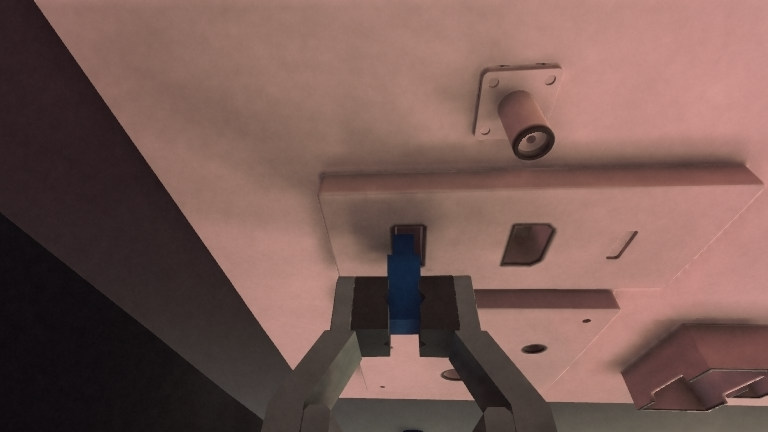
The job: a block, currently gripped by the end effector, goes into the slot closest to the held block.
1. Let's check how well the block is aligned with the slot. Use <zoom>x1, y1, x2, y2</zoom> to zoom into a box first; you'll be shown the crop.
<zoom>340, 190, 530, 380</zoom>
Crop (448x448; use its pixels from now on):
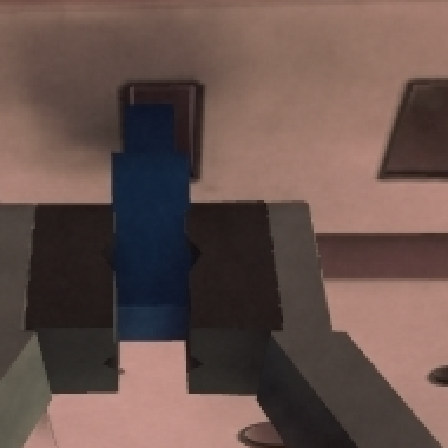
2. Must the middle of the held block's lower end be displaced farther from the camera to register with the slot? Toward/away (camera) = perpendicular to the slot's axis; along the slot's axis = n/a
No
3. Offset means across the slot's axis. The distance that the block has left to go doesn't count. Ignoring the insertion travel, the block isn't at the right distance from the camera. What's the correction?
Bring it closer to the camera.
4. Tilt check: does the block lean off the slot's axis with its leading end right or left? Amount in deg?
Left, 1 degree
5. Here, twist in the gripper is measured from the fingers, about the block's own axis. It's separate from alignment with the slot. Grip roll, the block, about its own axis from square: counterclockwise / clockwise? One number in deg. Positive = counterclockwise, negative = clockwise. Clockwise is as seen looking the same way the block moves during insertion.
+1
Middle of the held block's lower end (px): (150, 144)
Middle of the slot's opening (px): (163, 135)
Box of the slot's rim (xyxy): [128, 86, 196, 178]
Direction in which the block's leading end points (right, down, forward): [0.02, -0.74, 0.67]
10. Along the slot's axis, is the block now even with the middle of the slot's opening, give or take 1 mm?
Yes
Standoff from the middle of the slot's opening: 0.2 mm
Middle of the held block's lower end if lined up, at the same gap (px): (163, 136)
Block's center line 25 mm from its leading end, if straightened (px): (152, 317)
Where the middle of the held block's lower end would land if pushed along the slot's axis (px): (150, 143)
